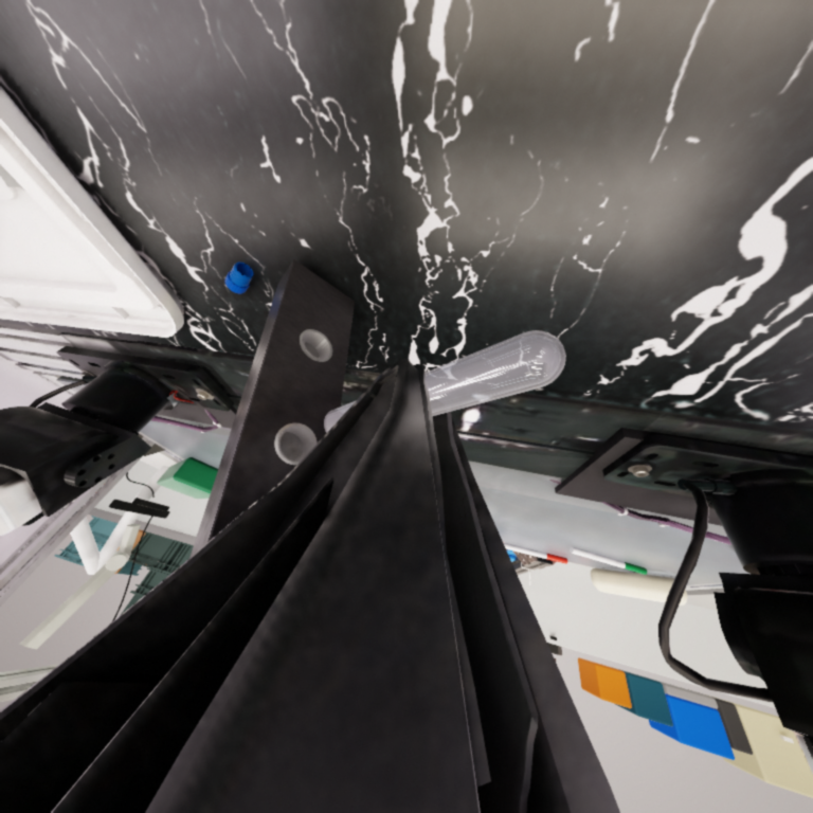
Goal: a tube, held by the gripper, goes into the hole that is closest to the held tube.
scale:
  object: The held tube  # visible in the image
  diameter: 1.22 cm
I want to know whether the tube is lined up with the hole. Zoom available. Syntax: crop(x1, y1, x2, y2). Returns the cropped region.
crop(240, 380, 360, 500)
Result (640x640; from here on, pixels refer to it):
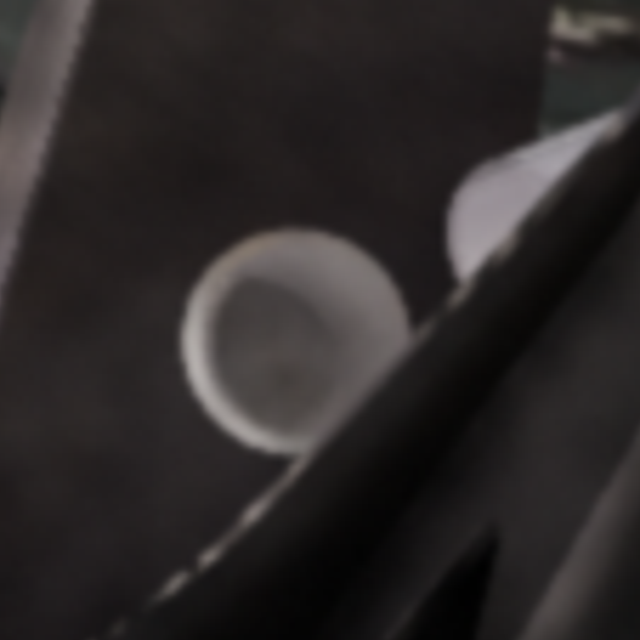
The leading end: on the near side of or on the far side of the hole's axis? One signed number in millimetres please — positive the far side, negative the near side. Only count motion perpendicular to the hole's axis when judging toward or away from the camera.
4.1
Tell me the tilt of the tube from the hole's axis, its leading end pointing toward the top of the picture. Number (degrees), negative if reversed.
3
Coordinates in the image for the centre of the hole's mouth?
(304, 339)
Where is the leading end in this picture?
(523, 239)
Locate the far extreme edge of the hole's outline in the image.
(387, 302)
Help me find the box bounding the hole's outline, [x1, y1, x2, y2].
[201, 245, 396, 438]
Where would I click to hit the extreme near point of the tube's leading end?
(455, 270)
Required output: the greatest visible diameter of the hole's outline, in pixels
196 px
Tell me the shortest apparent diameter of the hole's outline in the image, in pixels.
191 px
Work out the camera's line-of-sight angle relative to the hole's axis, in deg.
26 deg
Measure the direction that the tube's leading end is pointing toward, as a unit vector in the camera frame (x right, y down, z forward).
[-0.74, 0.23, 0.63]
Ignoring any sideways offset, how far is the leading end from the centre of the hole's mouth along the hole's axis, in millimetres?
28.1 mm
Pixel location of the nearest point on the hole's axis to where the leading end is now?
(478, 261)
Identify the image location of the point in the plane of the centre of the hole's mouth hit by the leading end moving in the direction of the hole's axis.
(347, 318)
